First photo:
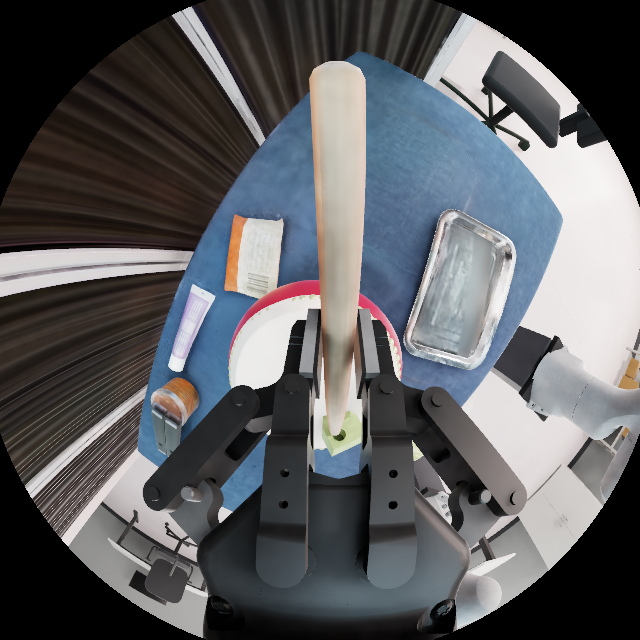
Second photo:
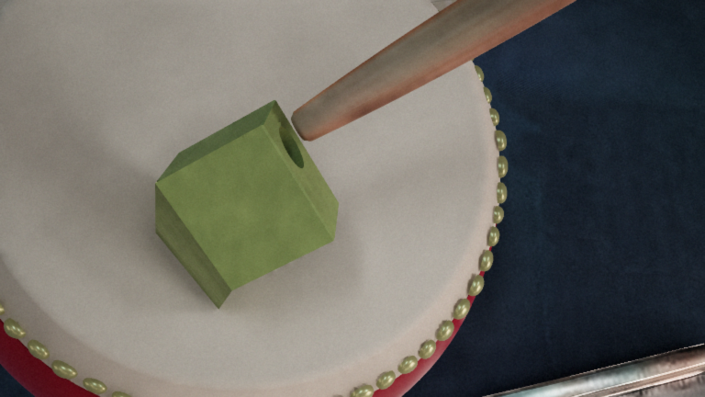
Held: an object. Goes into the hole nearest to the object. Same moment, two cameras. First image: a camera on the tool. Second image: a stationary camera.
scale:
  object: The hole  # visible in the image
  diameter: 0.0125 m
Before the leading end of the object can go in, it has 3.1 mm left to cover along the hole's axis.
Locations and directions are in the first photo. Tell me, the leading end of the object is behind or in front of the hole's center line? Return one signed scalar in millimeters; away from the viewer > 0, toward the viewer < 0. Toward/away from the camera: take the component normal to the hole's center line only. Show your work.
The first photo: leading end at (335, 431), hole at (339, 434)
The second photo: leading end at (297, 129), hole at (291, 147)
Let g be the gap along the axis, d the offset away from the first photo's camera, and s the offset to the right in the first photo
s ≈ -4.6 mm
In the first photo it looks 1.9 mm out along the axis: 0.29 g + 0.96 d + 0.03 s = 1.9
In the second photo it looks 3.8 mm out along the axis: 0.97 g + 0.23 d - 0.12 s = 3.8
Solving: g = 3.1 mm, d = 1.2 mm
=> 1.2
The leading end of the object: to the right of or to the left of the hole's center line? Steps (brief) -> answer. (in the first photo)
Leading end at (335, 431), hole at (339, 434)
Gap along the axis ≈ 3.1 mm
Pushed straight in, it lands at (334, 432)
Its miss has a component of 4.9 px to the left
Scale that way ≈ 1.07 px/mm
Offset = 4.9 / 1.07 = 4.6 mm
=> left
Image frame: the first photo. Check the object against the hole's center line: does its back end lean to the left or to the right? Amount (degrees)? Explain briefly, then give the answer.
Leading end at (335, 431)
50 mm back along its center line: (336, 408)
If it were straight, that would be at (339, 411)
The difference has a component of 4.4 px to the left
At about 1.35 px/mm, that's 4.4 / 1.35 = 3.3 mm
Its back end leans asin(3.3 / 50) = 4° that way, so its leading end points to the right
=> 4 degrees left
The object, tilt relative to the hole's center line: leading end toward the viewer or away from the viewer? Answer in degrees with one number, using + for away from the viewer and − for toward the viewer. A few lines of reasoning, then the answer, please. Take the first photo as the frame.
If it were straight, the object would be seen about 17° from end-on
It's seen about 20° from end-on
Its back end leans 20 - 17 = 3° away from the viewer, so its leading end points toward the viewer
=> -3
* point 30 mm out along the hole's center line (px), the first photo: (342, 424)
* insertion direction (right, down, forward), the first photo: [-0.01, 0.70, 0.72]
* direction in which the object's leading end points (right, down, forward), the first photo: [0.04, 0.73, 0.68]
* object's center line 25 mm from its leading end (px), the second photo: (378, 81)
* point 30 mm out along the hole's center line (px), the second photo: (391, 94)
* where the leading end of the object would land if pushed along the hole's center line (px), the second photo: (288, 134)
